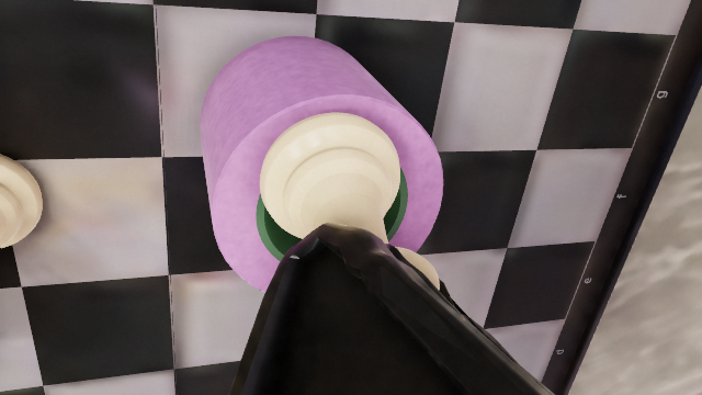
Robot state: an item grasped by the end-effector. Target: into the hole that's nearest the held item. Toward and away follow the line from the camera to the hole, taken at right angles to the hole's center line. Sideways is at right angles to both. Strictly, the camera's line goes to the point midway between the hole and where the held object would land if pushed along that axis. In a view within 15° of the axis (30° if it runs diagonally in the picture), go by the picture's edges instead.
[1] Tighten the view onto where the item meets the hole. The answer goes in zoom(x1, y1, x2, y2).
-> zoom(150, 20, 520, 390)
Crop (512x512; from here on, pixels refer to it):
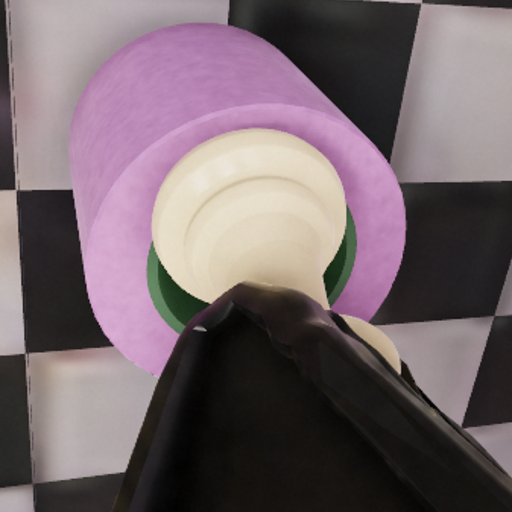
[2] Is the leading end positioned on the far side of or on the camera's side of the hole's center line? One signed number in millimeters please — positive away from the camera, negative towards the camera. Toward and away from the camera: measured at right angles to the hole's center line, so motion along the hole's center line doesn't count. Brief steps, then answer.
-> Leading end at x=247, y=212, hole at x=255, y=263
Gap along the axis ≈ 1.7 mm
Pushed straight in, it lands at x=244, y=207
Its miss has a component of 55.0 px towards the camera
Scale that way ≈ 6.2 px/mm
Offset = 55.0 / 6.2 = 8.9 mm
Answer: -8.9
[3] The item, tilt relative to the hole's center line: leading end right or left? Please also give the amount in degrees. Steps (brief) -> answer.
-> Leading end at x=247, y=212
10 mm back along its center line: x=264, y=255
If it were straight, that would be at x=268, y=251
The difference has a component of 5.8 px left
At about 8.34 px/mm, that's 5.8 / 8.34 = 0.7 mm
Its back end leans asin(0.7 / 10) = 4° that way, so its leading end points right
Answer: 4° right
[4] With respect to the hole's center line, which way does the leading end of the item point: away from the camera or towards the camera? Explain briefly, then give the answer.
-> Leading end at x=247, y=212
10 mm back along its center line: x=264, y=255
If it were straight, that would be at x=268, y=251
The difference has a component of 2.6 px away from the camera
At about 6.86 px/mm, that's 2.6 / 6.86 = 0.4 mm
Its back end leans asin(0.4 / 10) = 2° that way, so its leading end points towards the camera
Answer: Towards
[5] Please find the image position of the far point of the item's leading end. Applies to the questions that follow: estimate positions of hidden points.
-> x=281, y=279
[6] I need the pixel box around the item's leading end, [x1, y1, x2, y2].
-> [151, 125, 338, 289]
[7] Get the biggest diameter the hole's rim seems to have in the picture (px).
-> 195
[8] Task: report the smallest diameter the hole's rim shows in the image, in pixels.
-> 160
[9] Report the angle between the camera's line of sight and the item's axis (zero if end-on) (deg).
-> 34
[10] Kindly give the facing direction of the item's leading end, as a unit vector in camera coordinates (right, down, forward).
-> [-0.23, -0.55, 0.80]
